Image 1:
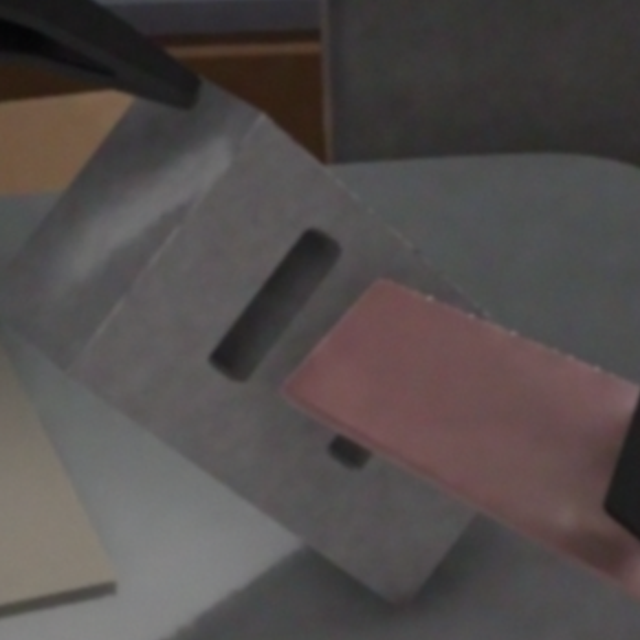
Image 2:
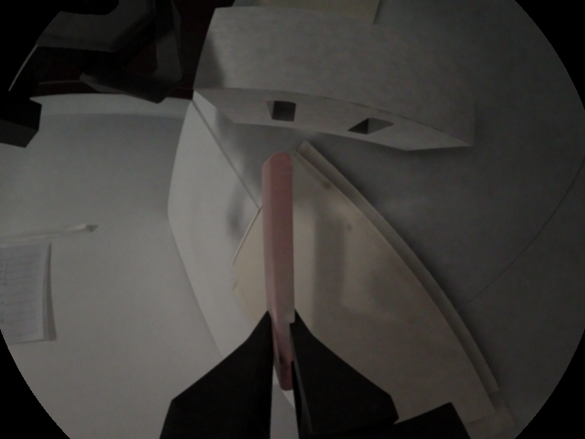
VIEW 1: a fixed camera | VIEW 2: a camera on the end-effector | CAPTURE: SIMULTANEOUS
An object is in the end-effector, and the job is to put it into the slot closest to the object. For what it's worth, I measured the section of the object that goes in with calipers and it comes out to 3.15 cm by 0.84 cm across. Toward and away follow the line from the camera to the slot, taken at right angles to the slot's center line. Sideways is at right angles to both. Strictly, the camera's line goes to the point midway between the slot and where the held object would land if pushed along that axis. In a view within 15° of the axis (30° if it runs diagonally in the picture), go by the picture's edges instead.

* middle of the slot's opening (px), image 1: [276, 304]
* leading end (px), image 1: [330, 338]
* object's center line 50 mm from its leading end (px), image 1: [525, 433]
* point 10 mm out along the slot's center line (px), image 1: [303, 323]
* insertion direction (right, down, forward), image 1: [-0.55, -0.39, 0.74]
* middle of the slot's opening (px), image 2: [281, 112]
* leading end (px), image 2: [274, 156]
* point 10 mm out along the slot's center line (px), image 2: [279, 134]
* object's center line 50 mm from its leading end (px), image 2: [276, 269]
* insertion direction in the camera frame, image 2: [0.13, -0.97, -0.23]
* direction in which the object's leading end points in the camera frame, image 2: [-0.01, -0.99, -0.11]
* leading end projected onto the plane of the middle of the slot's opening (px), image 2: [280, 112]
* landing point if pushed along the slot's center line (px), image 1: [275, 300]

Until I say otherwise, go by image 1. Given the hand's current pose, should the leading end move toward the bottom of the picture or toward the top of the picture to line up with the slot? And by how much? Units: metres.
down, 0.001 m

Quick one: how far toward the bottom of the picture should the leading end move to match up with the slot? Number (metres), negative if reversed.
0.001

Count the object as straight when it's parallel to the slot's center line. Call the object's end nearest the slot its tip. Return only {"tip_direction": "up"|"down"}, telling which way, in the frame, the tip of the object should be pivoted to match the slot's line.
{"tip_direction": "up"}

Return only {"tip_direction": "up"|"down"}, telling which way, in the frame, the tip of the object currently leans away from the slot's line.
{"tip_direction": "down"}

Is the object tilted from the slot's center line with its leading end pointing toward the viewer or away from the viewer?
toward

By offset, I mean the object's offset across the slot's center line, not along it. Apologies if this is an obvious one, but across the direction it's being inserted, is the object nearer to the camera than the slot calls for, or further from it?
nearer

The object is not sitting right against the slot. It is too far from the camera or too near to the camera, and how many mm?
Too near to the camera, by 1 mm.

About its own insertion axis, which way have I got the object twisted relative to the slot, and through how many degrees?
Clockwise, through 13 degrees.

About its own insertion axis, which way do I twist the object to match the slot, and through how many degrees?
Counterclockwise, through 13 degrees.

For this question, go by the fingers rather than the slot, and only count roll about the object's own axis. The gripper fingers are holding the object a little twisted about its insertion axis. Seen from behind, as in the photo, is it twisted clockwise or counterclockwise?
Clockwise

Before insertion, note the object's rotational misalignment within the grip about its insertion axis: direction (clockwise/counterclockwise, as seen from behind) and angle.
Clockwise, 12°

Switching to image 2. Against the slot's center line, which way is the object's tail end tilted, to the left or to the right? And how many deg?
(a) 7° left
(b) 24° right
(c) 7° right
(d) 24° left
c

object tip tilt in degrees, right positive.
-7

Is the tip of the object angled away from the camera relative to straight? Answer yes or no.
yes
